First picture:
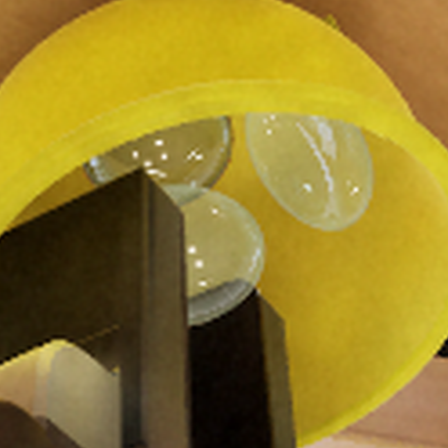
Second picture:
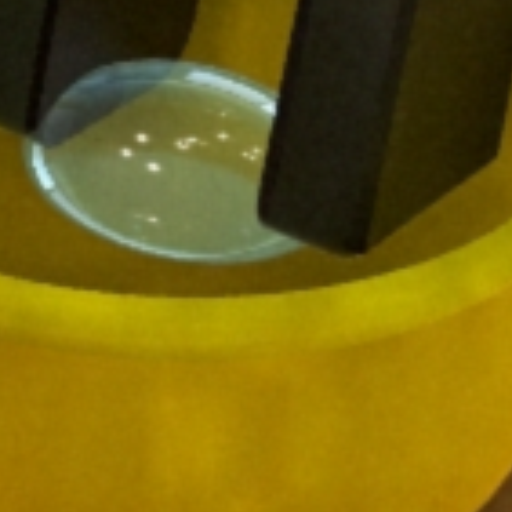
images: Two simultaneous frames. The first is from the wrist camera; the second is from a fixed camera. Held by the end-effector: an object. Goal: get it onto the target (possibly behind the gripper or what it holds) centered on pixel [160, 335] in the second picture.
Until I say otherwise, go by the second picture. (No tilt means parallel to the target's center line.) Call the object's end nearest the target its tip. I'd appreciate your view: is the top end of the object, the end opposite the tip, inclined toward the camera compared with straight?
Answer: No
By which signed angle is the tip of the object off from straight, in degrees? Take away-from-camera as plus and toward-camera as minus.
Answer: -5°
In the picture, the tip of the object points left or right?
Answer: left
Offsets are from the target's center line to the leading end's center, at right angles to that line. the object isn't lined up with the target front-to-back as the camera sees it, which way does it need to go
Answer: forward, toward the camera
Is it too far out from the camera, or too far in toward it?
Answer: Too far out from the camera, 1 mm.
